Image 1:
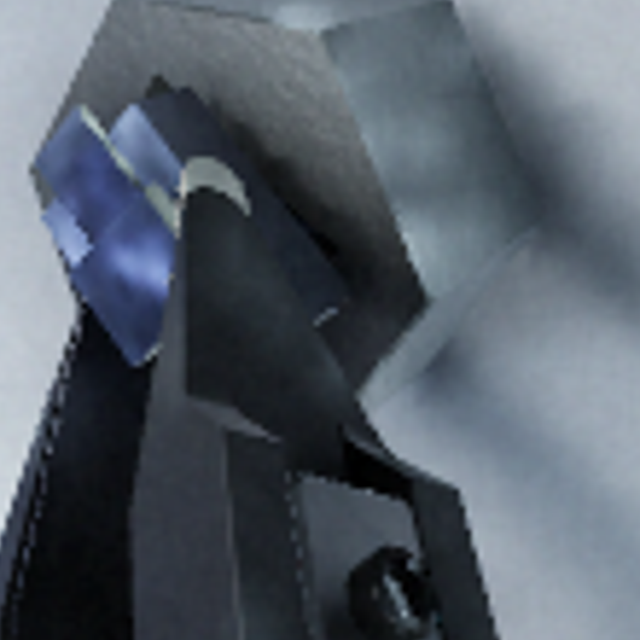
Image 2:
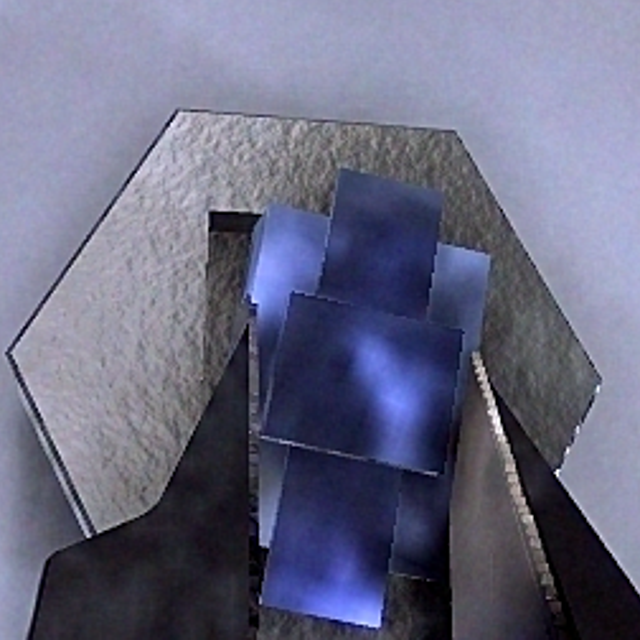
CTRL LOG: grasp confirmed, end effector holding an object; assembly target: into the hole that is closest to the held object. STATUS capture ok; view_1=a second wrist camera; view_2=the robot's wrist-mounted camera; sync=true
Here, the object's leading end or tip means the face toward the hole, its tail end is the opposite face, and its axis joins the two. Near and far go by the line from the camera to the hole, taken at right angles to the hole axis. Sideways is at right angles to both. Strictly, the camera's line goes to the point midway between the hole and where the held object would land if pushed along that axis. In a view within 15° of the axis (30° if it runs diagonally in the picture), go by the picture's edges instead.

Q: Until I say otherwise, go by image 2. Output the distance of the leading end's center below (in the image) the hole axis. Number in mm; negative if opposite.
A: 3
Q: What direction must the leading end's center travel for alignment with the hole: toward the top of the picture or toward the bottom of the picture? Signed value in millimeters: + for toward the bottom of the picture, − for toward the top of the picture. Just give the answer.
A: -3
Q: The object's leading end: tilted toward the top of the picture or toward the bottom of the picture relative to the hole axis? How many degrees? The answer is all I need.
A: Up, 1°
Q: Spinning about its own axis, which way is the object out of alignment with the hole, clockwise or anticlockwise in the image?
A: It's out clockwise.
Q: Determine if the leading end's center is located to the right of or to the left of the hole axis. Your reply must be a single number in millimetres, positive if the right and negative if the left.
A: 1
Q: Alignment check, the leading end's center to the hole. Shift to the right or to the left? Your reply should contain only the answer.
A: Left
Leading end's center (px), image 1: (215, 240)
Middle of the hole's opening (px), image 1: (201, 226)
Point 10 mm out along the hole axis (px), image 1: (137, 254)
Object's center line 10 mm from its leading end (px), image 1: (154, 271)
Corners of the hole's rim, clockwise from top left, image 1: (156, 72), (339, 251), (246, 383), (85, 205)
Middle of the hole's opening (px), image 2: (316, 366)
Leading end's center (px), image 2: (331, 397)
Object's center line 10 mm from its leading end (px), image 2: (358, 385)
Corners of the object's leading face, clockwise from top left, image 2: (253, 227), (457, 275), (414, 577), (191, 532)
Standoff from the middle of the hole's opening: 1 mm
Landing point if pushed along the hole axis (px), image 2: (328, 398)
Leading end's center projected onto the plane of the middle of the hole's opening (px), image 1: (223, 237)
